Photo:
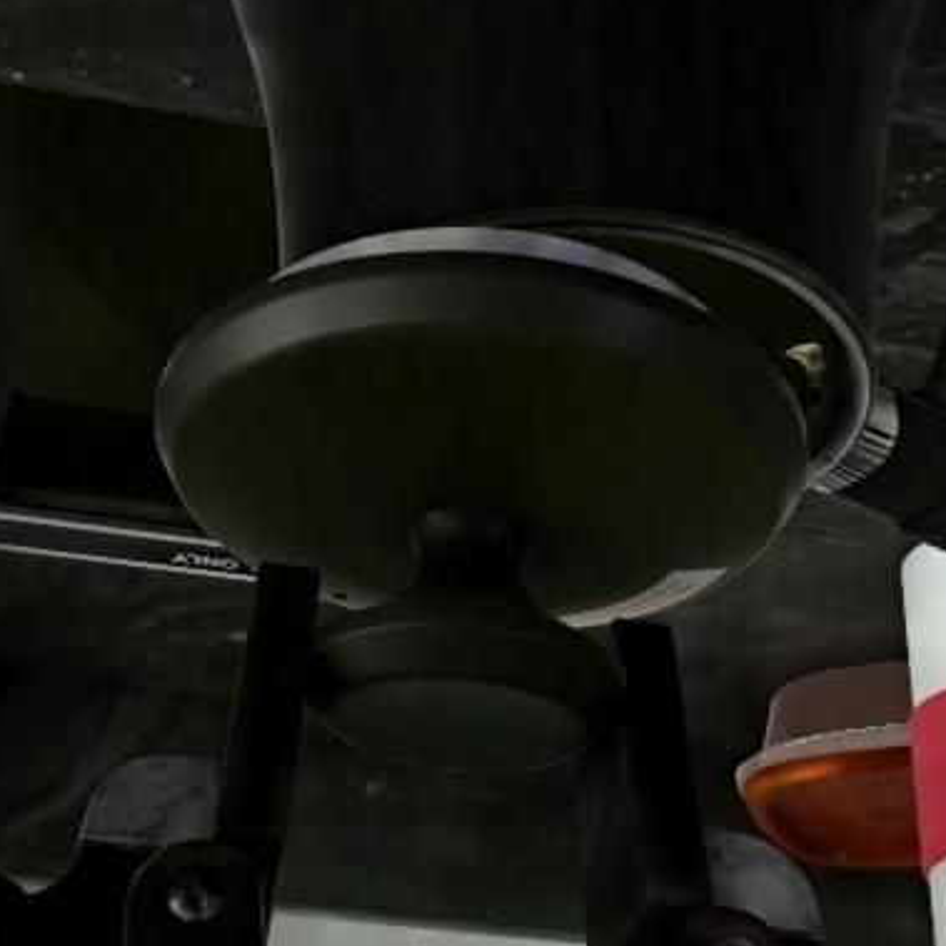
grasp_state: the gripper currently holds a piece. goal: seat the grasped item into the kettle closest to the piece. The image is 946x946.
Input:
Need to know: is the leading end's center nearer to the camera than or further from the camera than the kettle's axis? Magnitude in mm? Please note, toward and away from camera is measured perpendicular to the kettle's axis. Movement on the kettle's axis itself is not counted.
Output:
8.9 mm nearer
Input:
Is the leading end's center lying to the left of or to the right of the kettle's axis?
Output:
Left
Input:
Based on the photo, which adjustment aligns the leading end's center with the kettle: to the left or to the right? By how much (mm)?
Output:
12.4 mm right
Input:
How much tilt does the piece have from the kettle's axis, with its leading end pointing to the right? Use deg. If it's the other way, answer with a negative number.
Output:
1
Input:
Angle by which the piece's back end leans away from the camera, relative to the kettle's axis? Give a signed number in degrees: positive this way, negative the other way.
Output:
1
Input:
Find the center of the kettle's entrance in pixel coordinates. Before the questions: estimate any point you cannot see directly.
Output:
(573,414)
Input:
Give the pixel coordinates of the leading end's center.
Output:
(483,393)
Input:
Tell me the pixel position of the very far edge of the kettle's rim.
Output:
(564,543)
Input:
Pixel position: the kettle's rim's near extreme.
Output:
(586,234)
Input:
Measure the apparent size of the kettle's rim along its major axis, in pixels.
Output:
558
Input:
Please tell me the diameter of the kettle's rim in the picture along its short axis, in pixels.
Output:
307
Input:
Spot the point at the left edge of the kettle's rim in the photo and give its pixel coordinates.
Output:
(300,406)
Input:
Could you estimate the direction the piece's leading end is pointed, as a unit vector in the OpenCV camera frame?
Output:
[0.07, -0.80, 0.60]
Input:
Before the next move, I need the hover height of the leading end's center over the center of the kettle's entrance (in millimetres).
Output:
2.9
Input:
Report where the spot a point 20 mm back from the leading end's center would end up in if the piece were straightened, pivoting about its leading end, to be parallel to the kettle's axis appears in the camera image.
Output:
(476,527)
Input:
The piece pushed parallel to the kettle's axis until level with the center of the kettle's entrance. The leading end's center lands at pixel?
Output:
(484,375)
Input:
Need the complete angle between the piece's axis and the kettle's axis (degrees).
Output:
2
